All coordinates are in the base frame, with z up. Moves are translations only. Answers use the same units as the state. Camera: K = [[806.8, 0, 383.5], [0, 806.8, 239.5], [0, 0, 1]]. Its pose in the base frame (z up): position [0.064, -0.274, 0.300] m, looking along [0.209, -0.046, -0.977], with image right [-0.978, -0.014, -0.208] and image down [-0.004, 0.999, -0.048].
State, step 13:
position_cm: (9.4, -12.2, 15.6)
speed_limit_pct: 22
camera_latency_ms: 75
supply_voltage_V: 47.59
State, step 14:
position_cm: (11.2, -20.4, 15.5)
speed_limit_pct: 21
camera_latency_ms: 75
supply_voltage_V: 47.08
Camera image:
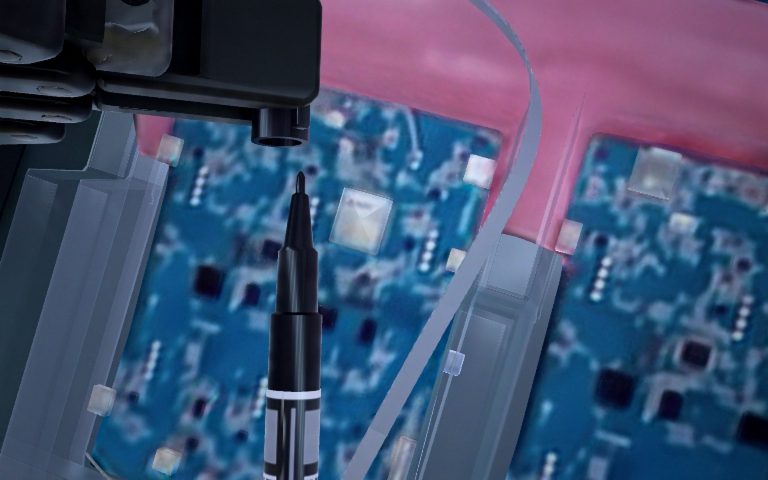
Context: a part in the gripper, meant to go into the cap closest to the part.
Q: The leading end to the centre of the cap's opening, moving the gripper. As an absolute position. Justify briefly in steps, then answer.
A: Now at (11.2, -20.4, 15.5)
Move by (0.5, -0.6, -0.1)
x: 11.2 + 0.5 = 11.7
y: -20.4 - 0.6 = -21.0
z: 15.5 - 0.1 = 15.4
Final answer: (11.7, -21.0, 15.4)
